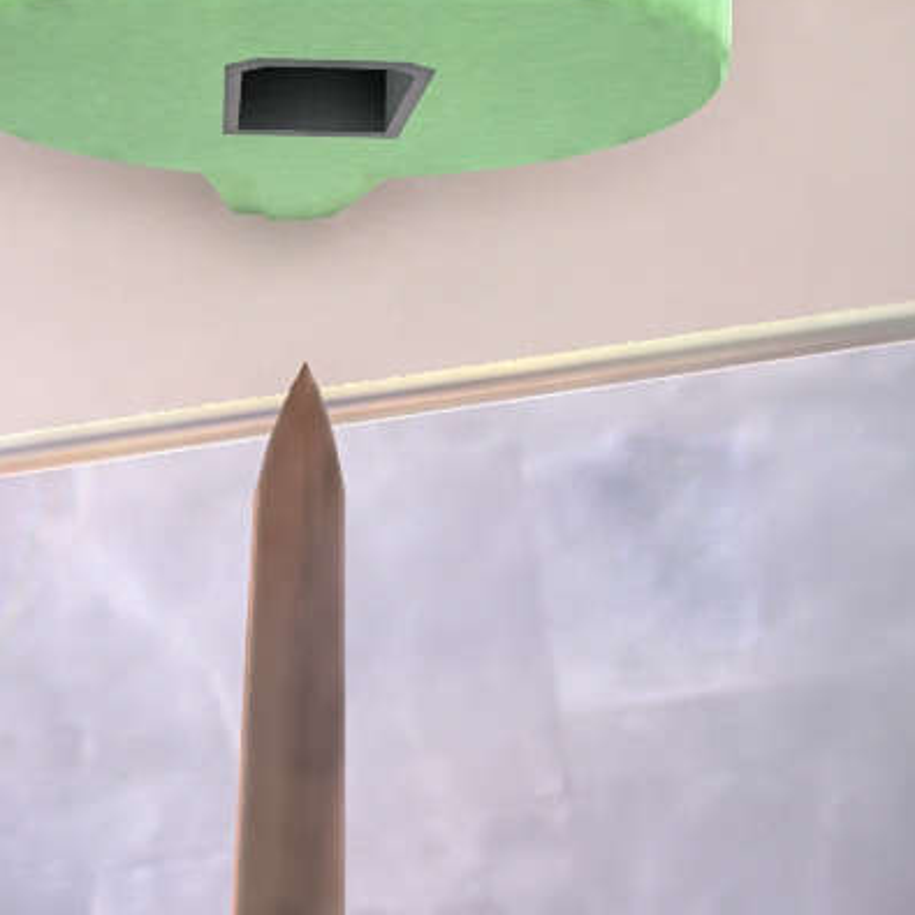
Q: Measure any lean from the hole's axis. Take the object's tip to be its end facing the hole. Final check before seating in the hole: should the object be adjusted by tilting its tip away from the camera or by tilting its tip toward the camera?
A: It should be adjusted by tilting its tip 6° toward the camera.
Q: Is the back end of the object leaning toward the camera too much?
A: Yes
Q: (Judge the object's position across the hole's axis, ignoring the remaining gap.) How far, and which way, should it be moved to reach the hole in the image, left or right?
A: 1.0 mm right
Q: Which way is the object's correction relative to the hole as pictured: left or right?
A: Right
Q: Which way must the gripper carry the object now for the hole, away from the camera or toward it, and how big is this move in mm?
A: Away from the camera, 2.7 mm.
